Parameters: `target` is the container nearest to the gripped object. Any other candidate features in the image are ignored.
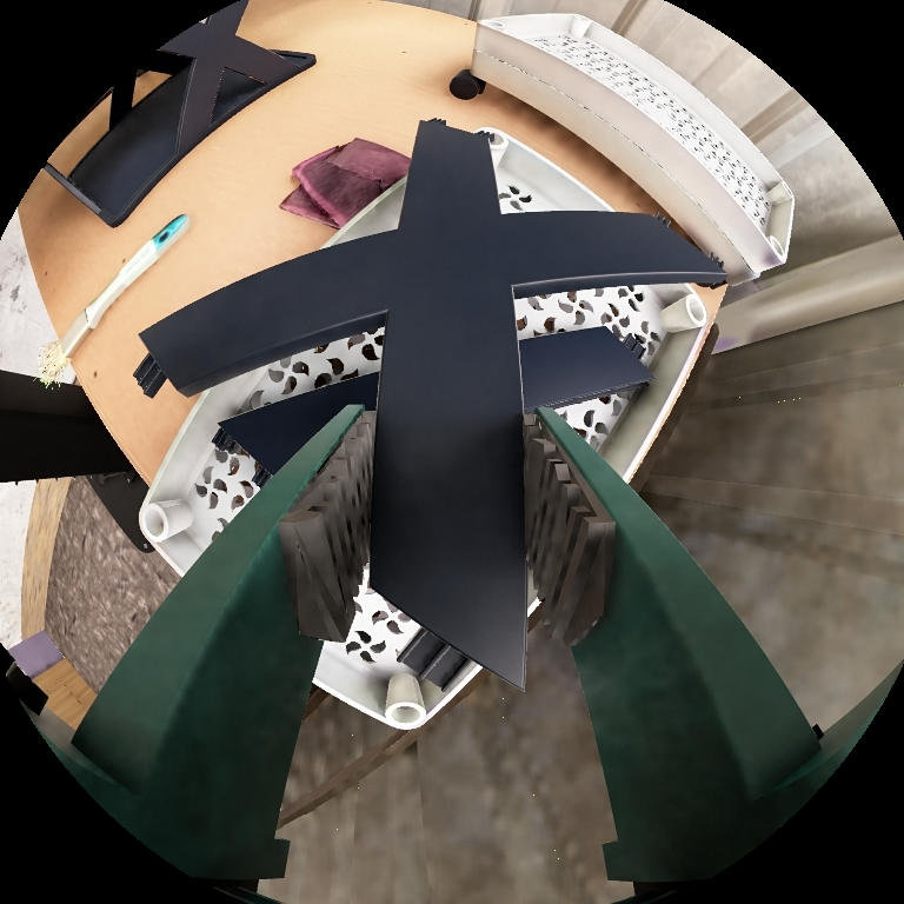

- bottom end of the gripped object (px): (449,270)
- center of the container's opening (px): (451,390)
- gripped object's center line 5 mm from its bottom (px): (450,258)
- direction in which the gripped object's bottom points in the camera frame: [-0.03, 0.24, 0.97]
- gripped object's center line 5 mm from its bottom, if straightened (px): (451,262)
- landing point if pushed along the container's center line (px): (437,320)

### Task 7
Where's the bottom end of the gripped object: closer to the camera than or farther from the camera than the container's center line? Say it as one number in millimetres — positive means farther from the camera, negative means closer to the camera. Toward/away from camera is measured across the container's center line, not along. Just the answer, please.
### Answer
26

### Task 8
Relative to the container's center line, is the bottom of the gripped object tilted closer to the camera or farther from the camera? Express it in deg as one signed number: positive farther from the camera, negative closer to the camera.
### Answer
-11.9

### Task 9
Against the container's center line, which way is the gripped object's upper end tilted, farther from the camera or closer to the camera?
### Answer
farther

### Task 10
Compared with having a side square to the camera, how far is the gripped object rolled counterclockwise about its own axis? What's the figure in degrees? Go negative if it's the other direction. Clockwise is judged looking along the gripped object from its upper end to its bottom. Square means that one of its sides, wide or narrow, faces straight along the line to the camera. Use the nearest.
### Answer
-35.9

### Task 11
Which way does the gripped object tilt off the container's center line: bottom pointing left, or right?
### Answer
right

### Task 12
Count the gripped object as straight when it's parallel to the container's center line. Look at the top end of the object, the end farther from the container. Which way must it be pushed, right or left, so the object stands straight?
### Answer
Right
